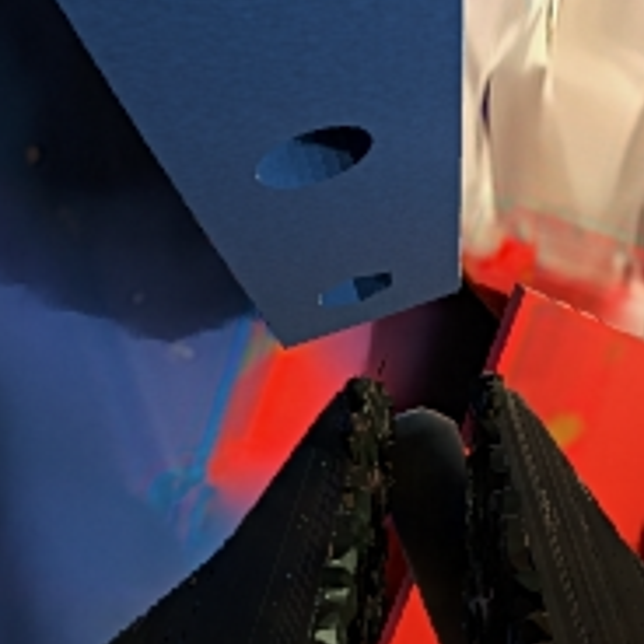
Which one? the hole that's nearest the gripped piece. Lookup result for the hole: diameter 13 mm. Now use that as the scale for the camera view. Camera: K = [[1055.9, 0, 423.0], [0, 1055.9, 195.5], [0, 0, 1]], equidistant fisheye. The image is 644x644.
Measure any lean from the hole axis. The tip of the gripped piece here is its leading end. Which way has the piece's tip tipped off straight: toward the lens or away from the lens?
Toward the lens, by 15°.
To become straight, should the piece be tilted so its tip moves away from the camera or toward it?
It should be tilted so its tip moves away from the camera.
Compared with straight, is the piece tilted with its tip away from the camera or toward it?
It's tilted with its tip toward the camera.
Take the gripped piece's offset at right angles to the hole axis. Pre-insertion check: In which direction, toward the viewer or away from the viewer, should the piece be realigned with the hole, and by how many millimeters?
Toward the viewer, 4 mm
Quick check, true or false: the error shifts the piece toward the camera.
False
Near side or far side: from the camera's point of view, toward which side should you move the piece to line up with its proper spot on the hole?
Near side
